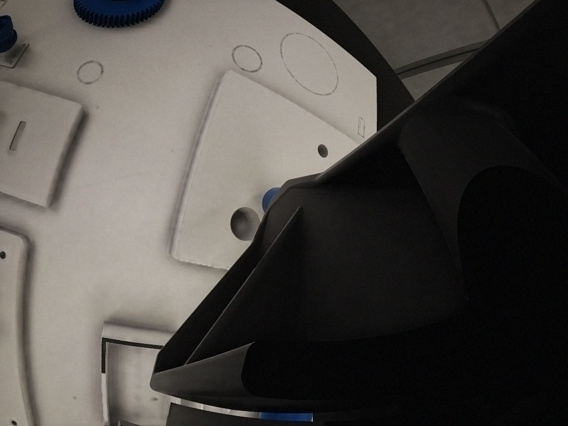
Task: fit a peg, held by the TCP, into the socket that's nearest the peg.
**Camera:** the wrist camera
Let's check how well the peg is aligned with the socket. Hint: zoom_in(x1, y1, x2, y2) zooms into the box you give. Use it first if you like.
zoom_in(210, 150, 320, 260)
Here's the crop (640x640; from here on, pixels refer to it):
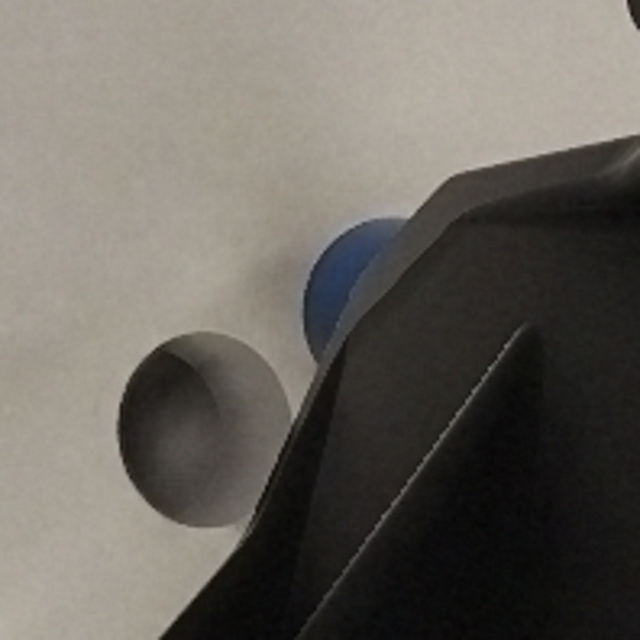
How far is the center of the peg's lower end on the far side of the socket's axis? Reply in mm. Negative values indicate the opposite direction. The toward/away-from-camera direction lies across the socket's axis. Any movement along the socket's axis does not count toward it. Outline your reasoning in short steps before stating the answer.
Leading end at [392, 310], socket at [208, 429]
Gap along the axis ≈ 10.6 mm
Pushed straight in, it lands at [326, 323]
Its miss has a component of 131.5 px away from the camera
Scale that way ≈ 9.86 px/mm
Offset = 131.5 / 9.86 = 13.3 mm
Final answer: 13.3
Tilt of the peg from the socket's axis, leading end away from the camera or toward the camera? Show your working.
Leading end at [392, 310]
10 mm back along its center line: [433, 320]
If it were straight, that would be at [462, 298]
The difference has a component of 28.5 px toward the camera
At about 10.19 px/mm, that's 28.5 / 10.19 = 2.8 mm
Its back end leans asin(2.8 / 10) = 16° that way, so its leading end points away from the camera
Final answer: away
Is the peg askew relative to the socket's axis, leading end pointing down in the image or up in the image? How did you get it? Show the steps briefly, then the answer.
Leading end at [392, 310]
10 mm back along its center line: [433, 320]
If it were straight, that would be at [462, 298]
The difference has a component of 18.5 px down in the image
At about 12.63 px/mm, that's 18.5 / 12.63 = 1.5 mm
Its back end leans asin(1.5 / 10) = 9° that way, so its leading end points up in the image
Final answer: up
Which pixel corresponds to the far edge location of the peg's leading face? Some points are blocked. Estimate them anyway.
[480, 303]
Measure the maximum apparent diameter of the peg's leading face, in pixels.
188
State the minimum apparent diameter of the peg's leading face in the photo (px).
177
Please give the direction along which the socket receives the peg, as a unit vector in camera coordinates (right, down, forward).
[-0.58, 0.07, 0.81]
